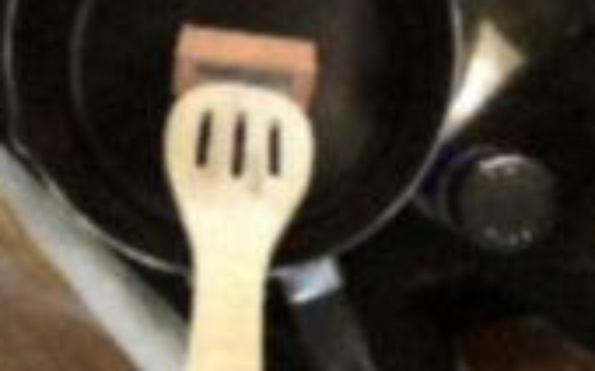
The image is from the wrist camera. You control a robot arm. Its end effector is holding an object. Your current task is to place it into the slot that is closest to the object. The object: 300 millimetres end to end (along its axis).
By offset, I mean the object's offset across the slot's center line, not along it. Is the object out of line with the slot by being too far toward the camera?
Yes
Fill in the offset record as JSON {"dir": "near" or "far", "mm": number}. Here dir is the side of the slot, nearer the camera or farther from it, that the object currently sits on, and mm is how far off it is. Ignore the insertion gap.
{"dir": "near", "mm": 4.7}
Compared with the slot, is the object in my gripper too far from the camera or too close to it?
It's too close to the camera.
